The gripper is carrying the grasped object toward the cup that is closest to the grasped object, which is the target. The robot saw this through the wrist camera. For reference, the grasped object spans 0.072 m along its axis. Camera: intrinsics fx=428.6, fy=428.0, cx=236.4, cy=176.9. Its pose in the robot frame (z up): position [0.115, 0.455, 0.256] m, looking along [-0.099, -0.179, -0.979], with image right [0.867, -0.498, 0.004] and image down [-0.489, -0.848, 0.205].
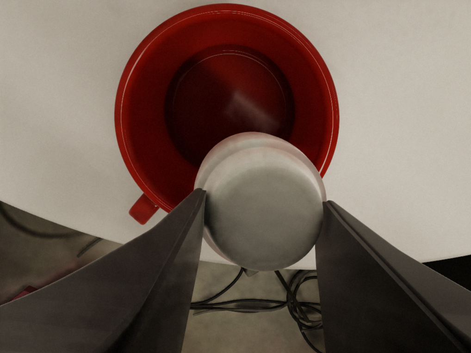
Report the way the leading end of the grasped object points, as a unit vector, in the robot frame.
[-0.02, -0.02, -1.00]

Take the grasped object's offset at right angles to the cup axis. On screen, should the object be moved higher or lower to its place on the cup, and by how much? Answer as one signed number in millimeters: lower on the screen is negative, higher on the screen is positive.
+25.7 mm

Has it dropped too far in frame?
Yes

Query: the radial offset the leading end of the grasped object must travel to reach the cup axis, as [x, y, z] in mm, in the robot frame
[4.5, 27.1, 0.0]

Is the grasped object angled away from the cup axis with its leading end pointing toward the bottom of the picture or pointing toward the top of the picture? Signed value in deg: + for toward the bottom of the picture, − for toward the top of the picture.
1

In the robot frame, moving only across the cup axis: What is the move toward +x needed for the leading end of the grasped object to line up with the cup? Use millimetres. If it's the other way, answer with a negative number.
4.5

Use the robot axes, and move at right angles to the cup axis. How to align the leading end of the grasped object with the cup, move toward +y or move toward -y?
+y
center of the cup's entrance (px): x=228, y=123
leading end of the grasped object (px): x=251, y=186
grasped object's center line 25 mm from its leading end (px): x=254, y=201
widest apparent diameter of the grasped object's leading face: 110 px
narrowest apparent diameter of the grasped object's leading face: 107 px
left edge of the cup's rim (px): x=125, y=123
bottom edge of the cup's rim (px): x=228, y=221
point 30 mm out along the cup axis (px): x=226, y=130
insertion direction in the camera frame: [0.00, -0.20, 0.98]
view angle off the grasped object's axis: 12 degrees
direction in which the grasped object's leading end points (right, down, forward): [-0.01, -0.18, 0.98]

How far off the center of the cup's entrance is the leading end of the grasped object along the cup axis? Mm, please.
Unclear when looking along the axis: roughly 0 to 17 mm. A side view would help.
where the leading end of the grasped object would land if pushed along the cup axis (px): x=251, y=185
